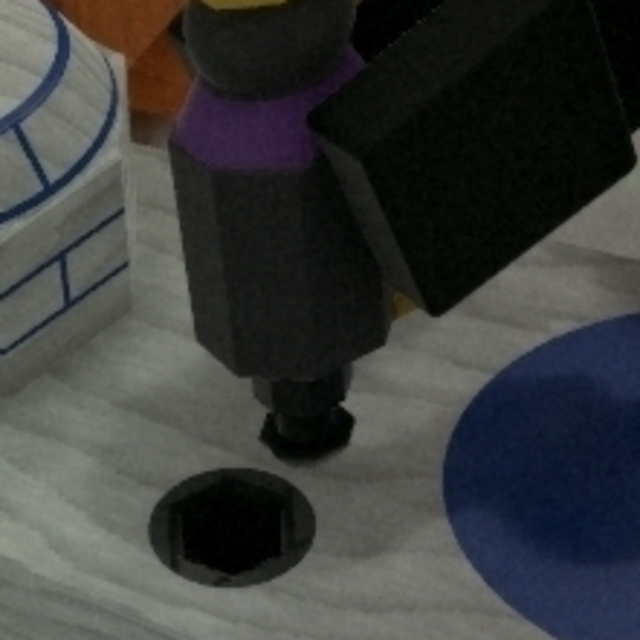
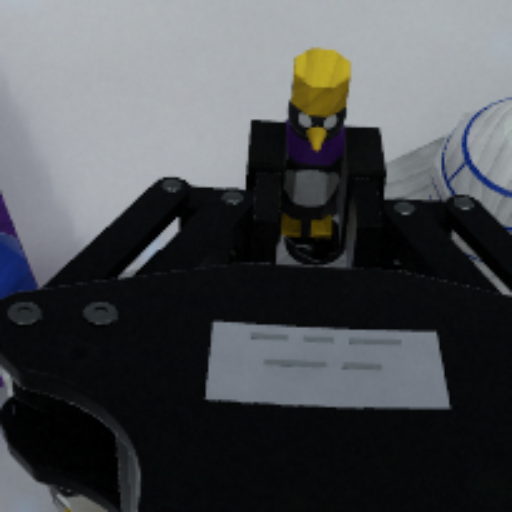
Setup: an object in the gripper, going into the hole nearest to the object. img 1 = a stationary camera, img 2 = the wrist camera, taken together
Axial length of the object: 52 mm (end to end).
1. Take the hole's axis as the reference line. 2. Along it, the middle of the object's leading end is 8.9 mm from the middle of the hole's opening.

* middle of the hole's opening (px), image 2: (316, 240)
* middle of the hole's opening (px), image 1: (230, 526)
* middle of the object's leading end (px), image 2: (301, 238)
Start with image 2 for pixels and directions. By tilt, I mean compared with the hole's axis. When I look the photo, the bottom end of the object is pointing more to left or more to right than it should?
left
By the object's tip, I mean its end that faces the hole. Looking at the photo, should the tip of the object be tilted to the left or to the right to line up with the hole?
To the right.
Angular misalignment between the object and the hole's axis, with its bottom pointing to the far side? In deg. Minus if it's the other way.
-1
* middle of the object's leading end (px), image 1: (308, 449)
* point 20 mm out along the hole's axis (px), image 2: (314, 186)
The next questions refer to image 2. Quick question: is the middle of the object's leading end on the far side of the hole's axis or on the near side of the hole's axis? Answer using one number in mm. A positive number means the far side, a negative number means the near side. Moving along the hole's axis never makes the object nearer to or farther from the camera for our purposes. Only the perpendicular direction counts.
-5.5
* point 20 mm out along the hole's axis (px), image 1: (226, 361)
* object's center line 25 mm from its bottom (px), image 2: (310, 163)
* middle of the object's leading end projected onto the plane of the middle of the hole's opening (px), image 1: (307, 519)
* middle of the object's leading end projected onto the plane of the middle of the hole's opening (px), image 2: (302, 261)
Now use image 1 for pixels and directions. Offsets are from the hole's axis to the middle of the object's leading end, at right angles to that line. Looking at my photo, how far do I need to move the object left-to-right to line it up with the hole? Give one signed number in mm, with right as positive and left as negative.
-6.3 mm
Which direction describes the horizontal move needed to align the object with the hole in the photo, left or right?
Left
